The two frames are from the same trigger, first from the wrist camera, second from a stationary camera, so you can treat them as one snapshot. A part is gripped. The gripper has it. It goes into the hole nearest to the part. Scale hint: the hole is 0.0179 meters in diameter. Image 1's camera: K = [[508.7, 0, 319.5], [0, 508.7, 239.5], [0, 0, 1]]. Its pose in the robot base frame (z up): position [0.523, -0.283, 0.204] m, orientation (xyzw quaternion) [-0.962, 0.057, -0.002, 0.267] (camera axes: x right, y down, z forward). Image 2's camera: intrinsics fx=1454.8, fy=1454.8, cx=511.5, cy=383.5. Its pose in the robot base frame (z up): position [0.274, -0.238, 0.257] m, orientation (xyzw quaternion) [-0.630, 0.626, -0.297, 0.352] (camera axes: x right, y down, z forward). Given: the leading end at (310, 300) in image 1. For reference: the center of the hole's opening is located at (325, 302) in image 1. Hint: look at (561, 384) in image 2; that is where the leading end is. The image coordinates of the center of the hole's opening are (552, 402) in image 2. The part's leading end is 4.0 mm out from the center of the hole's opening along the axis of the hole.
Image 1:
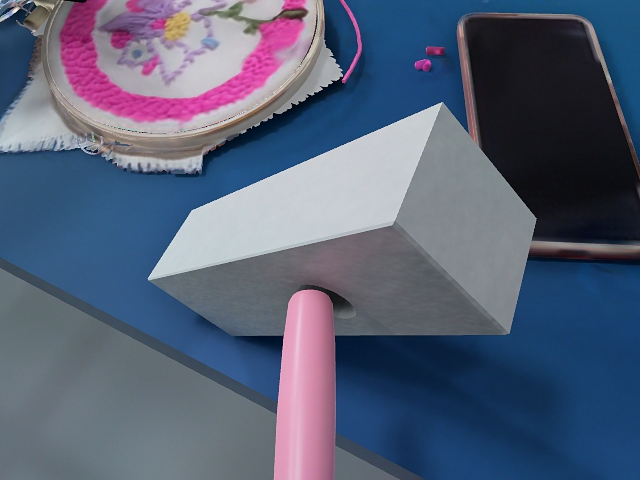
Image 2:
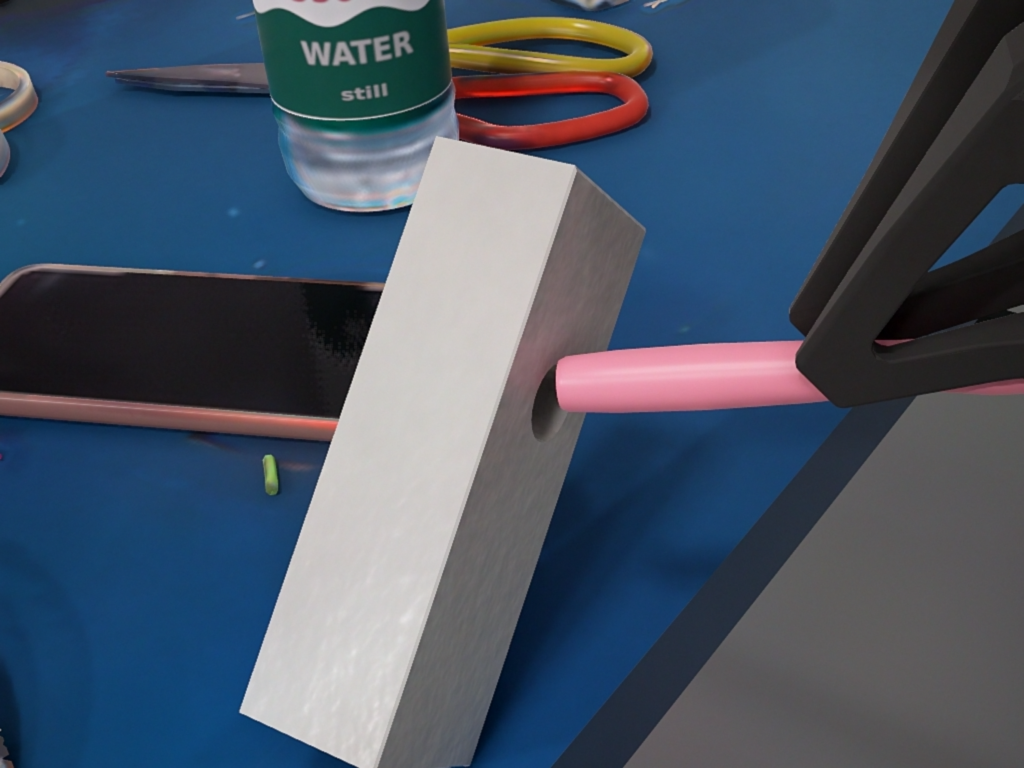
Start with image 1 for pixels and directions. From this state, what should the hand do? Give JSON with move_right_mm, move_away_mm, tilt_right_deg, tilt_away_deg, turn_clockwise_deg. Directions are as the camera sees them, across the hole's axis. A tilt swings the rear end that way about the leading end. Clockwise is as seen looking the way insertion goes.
{"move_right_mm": 4.0, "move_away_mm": 7.0, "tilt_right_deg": -19, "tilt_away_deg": 11, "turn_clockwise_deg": 0}
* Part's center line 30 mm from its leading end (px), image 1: (306, 412)
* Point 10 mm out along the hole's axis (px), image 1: (312, 333)
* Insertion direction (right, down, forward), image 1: [0.38, -0.80, 0.47]
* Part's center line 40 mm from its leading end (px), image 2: (753, 374)
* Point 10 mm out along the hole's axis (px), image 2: (593, 414)
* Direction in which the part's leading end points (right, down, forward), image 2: [-0.97, 0.05, 0.24]
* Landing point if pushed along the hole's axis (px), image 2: (544, 379)
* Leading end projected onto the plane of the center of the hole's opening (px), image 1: (316, 287)
